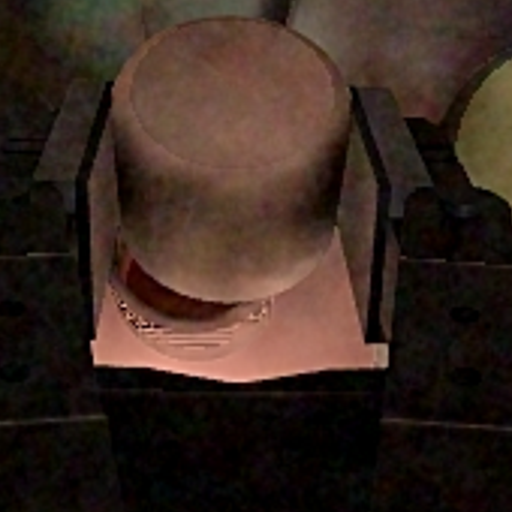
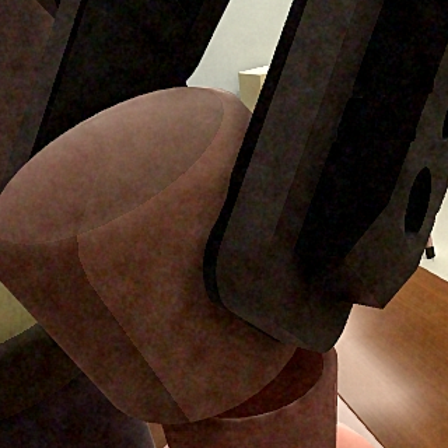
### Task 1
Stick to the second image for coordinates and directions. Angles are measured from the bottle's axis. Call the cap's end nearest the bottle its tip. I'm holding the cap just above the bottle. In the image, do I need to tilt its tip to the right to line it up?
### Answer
No
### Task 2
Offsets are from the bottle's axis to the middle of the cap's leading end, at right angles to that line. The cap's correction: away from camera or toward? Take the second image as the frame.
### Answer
Toward the camera.
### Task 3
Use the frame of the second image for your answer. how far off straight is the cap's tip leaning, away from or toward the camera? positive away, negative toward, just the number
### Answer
+11.8°
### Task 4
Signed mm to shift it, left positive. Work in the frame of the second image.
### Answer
-6.0 mm
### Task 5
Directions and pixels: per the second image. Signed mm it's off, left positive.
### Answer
6.0 mm
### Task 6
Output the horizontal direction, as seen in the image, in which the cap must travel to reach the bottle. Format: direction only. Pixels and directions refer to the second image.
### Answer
right
